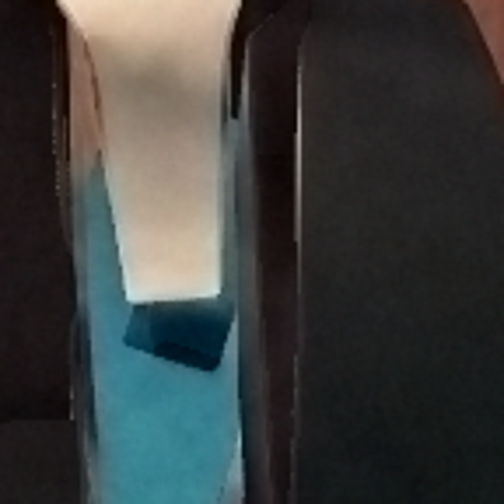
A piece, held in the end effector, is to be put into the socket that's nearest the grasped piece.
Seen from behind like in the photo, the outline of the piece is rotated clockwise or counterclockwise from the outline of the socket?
counterclockwise

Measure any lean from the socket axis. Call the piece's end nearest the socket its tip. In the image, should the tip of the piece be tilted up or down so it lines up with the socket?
down

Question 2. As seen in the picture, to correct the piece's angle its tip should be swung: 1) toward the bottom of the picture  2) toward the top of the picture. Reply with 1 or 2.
1

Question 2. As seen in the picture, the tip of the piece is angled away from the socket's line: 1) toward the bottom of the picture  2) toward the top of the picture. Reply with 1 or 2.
2
